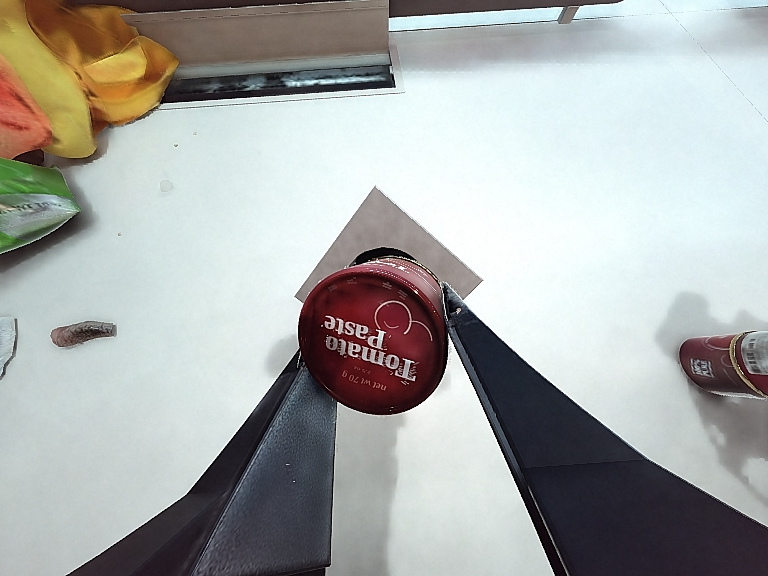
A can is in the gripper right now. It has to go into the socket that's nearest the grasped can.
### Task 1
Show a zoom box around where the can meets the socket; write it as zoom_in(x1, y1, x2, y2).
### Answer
zoom_in(300, 220, 520, 440)
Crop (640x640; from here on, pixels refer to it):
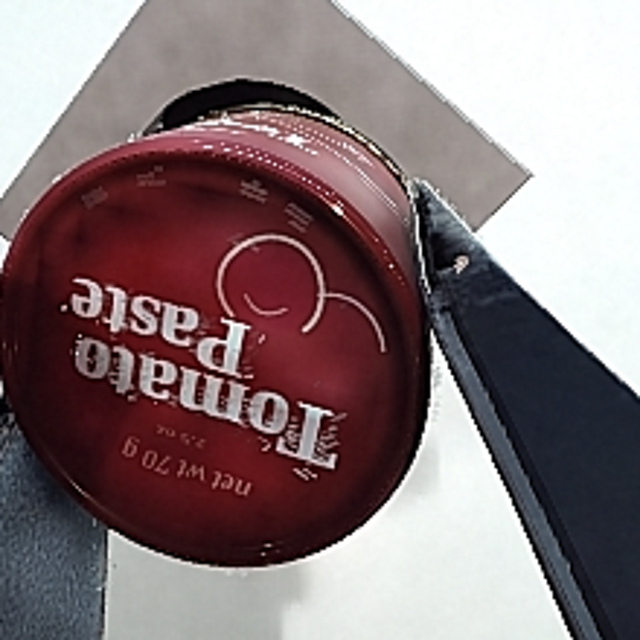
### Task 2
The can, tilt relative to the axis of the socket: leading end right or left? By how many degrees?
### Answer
Right, 10°
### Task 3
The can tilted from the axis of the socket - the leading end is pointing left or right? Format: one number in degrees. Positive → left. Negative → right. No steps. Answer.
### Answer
-10
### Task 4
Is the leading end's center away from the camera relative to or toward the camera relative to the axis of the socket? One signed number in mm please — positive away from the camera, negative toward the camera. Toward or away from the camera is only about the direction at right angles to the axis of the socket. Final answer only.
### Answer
-3.1
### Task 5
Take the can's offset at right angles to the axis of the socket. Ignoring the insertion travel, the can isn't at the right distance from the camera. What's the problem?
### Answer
It's too close to the camera.
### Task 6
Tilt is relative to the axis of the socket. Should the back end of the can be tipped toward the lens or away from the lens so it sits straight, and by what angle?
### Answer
Away from the lens, 4°
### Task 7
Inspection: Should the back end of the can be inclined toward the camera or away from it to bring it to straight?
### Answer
The back end should be inclined 4° away from the camera.
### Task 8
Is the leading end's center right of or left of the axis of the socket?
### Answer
Right
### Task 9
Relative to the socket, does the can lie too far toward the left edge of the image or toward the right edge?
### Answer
It lies too far toward the right edge.
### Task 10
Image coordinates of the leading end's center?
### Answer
(267, 267)
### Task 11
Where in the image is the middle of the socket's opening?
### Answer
(250, 205)
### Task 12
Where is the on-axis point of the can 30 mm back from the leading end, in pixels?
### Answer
(212, 339)
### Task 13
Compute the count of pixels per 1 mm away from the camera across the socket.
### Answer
4.2
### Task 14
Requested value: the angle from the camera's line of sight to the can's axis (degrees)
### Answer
22°
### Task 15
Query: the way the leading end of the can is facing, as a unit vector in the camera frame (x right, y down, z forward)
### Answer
[0.26, -0.20, 0.95]
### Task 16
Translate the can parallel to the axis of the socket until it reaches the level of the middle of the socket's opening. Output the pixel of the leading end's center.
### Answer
(278, 197)
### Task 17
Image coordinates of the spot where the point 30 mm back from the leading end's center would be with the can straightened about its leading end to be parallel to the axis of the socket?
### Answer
(252, 364)
